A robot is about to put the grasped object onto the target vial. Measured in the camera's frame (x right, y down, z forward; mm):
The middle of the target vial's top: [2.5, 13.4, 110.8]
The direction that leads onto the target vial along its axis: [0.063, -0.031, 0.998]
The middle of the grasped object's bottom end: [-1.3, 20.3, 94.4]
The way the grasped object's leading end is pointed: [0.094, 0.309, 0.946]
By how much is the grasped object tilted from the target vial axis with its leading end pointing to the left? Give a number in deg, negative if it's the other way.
-2

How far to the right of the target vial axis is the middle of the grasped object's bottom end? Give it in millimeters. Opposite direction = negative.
-2.8

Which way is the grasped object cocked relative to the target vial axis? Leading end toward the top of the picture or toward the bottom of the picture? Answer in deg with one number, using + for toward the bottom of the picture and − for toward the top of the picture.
20

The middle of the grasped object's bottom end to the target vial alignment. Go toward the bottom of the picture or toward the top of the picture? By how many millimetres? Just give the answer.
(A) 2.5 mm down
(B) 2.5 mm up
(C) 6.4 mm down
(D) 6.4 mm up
D
